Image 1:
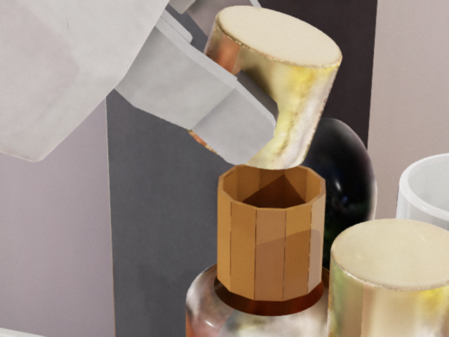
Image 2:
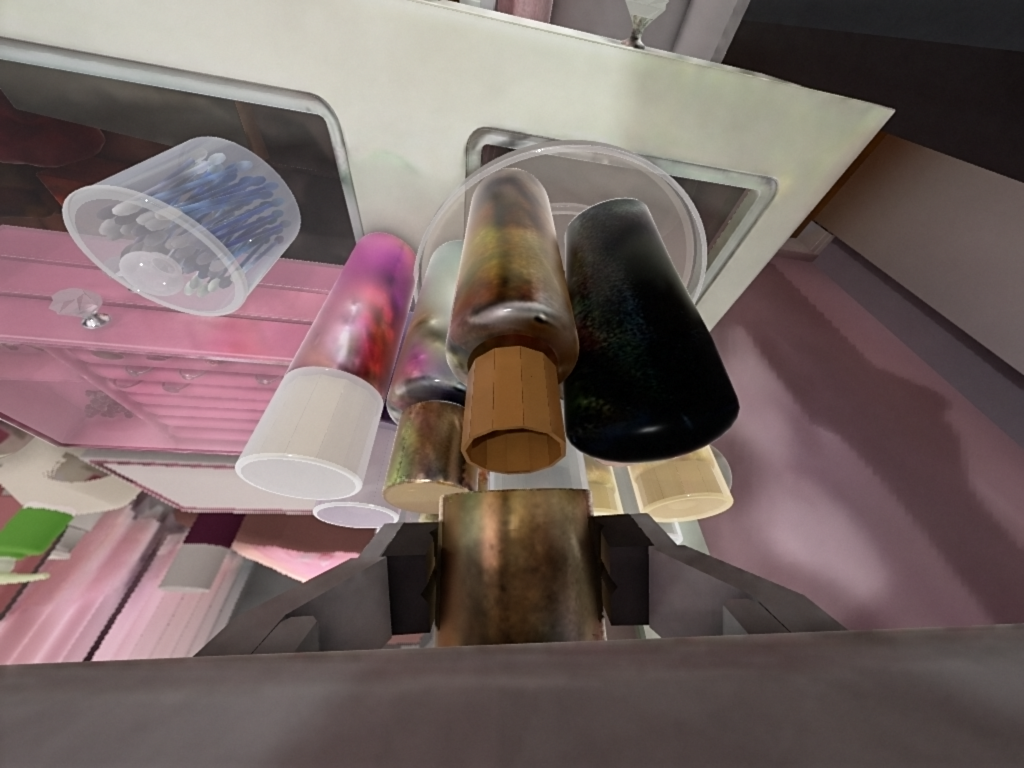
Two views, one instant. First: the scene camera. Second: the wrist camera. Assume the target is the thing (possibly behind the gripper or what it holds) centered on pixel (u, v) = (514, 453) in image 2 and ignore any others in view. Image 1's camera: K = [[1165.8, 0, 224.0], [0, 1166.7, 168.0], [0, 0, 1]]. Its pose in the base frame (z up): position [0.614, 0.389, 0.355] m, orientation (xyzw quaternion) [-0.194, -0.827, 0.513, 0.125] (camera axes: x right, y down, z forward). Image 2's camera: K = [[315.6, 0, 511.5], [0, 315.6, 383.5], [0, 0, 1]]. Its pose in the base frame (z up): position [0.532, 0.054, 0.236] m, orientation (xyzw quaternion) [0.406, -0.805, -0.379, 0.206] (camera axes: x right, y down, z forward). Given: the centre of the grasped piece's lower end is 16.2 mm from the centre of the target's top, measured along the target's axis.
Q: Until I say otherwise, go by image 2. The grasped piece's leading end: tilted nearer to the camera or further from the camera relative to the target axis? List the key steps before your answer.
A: If it were straight, the grasped piece would be seen about 70° from end-on
It's seen about 87° from end-on
Its rear end leans 87 - 70 = 17° further from the camera, so its leading end points nearer to the camera
Final answer: nearer
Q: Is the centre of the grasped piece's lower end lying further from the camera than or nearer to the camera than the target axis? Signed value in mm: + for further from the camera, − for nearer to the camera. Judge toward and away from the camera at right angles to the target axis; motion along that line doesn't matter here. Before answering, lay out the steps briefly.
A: Image 2: leading end at [515, 493], target at [514, 453]
Image 1: leading end at [244, 134], target at [271, 184]
Let g be the gap along the axis, d the offset away from image 2's camera, and s the offset to the right in image 2
s ≈ 0.0 mm
In image 2 it looks 10.6 mm out along the axis: 0.9 g + 0.44 d = 10.6
In image 1 it looks -8.8 mm across the axis (right is positive): 1.0 d + 0.09 s = -8.8
Solving: g = 16.1 mm, d = -8.8 mm
Final answer: -8.8
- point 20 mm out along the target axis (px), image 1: [273, 125]
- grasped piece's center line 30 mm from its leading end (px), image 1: [275, 47]
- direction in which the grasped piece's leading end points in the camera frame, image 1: [-0.29, 0.84, 0.45]
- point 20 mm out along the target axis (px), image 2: [516, 518]
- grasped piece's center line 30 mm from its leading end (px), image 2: [520, 628]
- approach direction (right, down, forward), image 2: [-0.02, -0.78, 0.63]
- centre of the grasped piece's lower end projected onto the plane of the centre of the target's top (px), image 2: [514, 440]
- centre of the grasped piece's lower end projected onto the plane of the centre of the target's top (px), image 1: [243, 182]
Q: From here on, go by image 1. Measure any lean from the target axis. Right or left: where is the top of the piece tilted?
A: right
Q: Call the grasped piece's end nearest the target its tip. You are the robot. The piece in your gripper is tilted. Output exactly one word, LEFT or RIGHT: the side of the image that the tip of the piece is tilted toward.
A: LEFT
